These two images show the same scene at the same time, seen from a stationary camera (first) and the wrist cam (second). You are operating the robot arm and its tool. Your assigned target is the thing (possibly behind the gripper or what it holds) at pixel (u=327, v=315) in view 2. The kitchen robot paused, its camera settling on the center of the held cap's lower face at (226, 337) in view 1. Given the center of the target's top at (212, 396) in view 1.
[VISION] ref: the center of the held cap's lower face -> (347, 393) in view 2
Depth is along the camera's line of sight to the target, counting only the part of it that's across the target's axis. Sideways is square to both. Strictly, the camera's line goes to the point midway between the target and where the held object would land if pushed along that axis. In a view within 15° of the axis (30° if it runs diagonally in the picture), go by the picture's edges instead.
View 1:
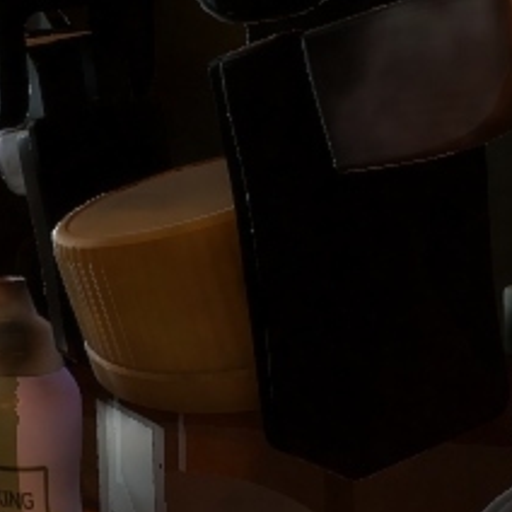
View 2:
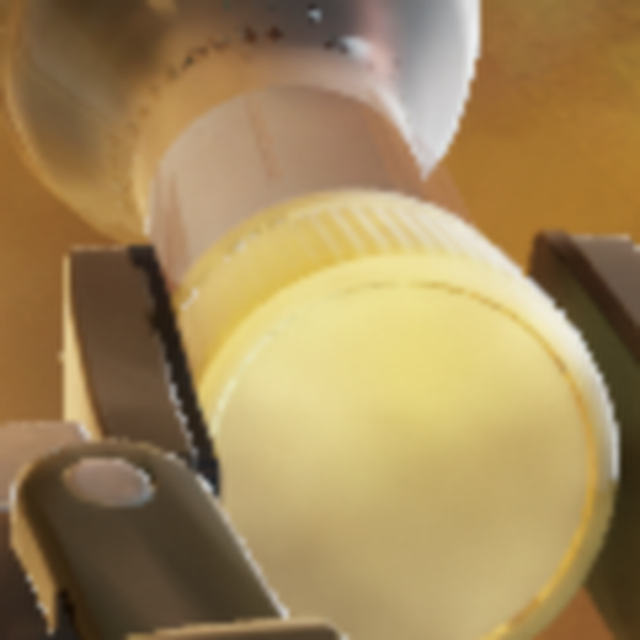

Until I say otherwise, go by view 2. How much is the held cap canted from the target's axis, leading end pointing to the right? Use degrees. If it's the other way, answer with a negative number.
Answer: -4.9

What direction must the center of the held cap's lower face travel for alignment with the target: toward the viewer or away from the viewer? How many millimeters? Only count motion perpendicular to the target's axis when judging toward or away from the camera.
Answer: Toward, 2.9 mm

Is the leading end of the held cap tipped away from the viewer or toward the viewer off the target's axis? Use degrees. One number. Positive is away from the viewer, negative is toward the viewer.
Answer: +17.7

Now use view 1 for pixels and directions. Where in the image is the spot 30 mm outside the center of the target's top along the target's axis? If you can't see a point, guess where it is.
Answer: (204, 155)

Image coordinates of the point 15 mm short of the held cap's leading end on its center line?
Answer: (193, 228)

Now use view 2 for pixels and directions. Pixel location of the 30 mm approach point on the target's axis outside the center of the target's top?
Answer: (407, 554)

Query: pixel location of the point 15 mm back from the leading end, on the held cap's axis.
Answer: (385, 455)

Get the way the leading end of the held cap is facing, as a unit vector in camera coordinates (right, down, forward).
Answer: [0.02, -0.11, 0.99]

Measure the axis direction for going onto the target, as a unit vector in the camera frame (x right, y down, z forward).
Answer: [-0.01, -0.42, 0.91]

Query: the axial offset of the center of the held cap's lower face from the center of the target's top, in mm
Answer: 7.0 mm

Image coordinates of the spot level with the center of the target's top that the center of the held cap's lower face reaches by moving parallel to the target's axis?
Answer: (331, 344)

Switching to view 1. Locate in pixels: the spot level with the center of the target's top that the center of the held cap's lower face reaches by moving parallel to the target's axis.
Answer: (228, 391)

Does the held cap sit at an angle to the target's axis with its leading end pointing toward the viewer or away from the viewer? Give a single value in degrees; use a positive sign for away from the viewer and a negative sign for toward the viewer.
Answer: +13.8

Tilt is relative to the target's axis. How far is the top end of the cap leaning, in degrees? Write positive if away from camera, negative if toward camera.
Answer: -13.8°

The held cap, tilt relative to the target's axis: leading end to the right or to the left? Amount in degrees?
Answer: Right, 12.2°
